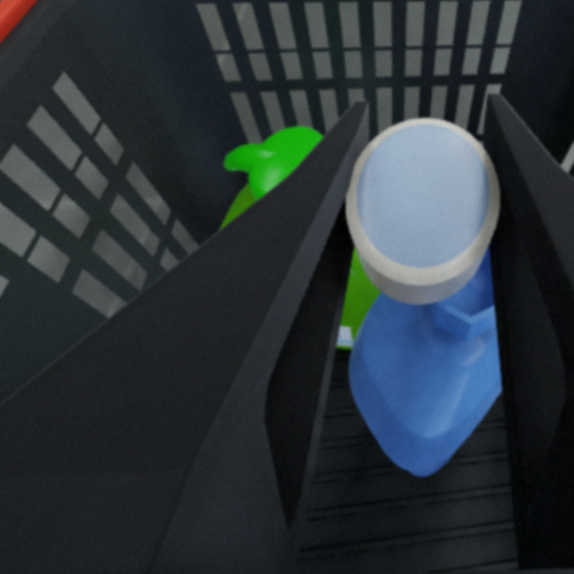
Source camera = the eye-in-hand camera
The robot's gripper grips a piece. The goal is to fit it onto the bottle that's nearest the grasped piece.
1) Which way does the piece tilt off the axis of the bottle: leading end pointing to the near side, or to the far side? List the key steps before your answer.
If it were straight, the piece would be seen about 20° from end-on
It's seen about 15° from end-on
Its upper end leans 20 - 15 = 5° to the near side, so its leading end points to the far side
Answer: far side
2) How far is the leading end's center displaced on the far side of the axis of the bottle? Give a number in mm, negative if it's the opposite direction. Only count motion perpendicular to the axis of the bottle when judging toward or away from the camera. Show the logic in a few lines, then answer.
Leading end at (422, 222), bottle at (470, 268)
Gap along the axis ≈ 35.1 mm
Pushed straight on, it lands at (419, 275)
Its miss has a component of 17.4 px to the near side
Scale that way ≈ 4.29 px/mm
Offset = 17.4 / 4.29 = 4.1 mm
Answer: -4.1
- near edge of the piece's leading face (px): (406, 304)
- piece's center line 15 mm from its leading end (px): (423, 200)
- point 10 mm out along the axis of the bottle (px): (473, 255)
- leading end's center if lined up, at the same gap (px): (483, 215)
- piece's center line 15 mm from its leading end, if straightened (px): (424, 192)
